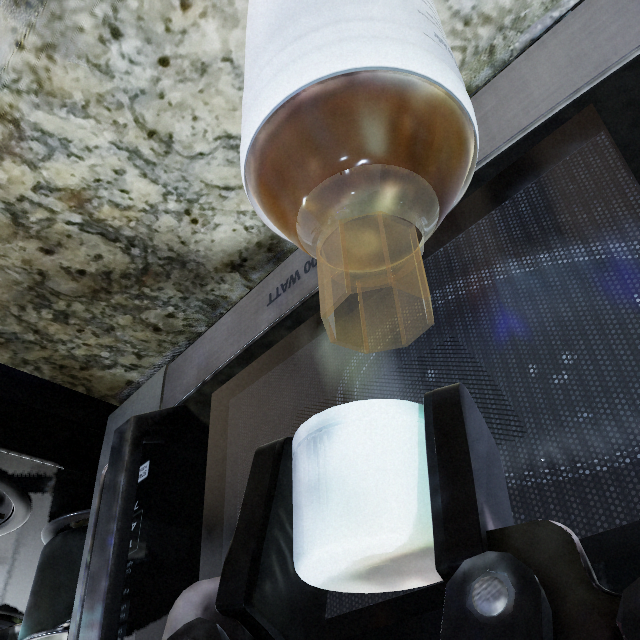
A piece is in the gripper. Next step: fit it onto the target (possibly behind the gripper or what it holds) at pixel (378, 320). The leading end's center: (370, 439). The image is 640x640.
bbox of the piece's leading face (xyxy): [293, 398, 448, 473]
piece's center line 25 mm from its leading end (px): (386, 573)
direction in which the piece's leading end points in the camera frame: [-0.06, -0.78, 0.63]
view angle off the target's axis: 52°
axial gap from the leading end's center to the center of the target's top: 26.6 mm
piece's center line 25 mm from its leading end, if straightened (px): (386, 573)
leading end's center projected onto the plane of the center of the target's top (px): (357, 330)
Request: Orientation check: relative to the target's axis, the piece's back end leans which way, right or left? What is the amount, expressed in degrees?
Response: 0°
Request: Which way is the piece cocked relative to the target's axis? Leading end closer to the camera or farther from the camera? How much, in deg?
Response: farther, 1°
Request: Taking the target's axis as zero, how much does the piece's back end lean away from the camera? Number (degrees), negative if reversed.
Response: -1
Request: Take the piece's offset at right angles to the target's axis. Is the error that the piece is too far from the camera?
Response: Yes
